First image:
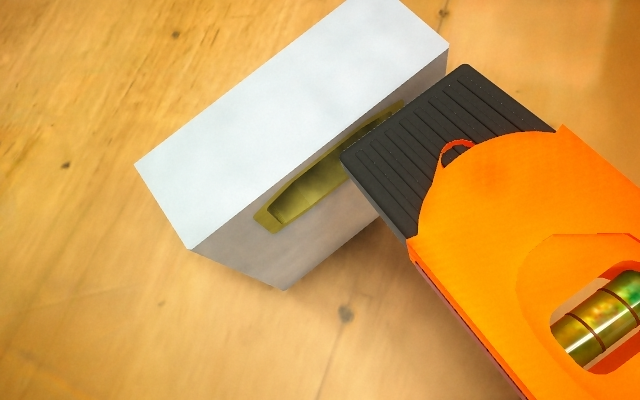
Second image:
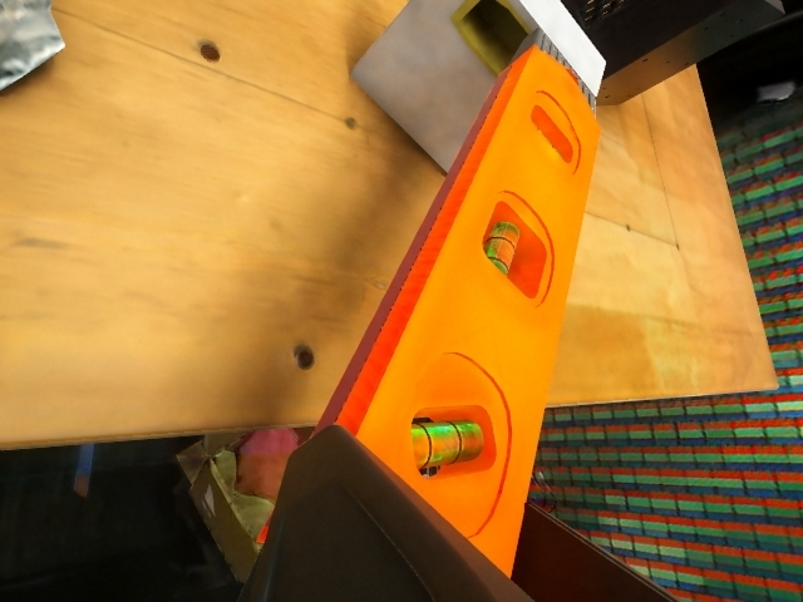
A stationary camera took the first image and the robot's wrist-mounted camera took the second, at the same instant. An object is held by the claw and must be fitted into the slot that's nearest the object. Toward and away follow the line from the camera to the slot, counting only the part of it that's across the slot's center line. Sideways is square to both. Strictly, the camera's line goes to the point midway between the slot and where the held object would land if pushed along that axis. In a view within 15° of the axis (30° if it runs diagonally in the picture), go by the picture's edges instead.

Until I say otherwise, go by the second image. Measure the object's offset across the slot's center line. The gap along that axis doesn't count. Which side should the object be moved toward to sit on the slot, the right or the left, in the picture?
left

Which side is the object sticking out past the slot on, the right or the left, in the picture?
right

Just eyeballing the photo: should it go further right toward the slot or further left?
It should go further left.

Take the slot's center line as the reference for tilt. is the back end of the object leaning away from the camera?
no
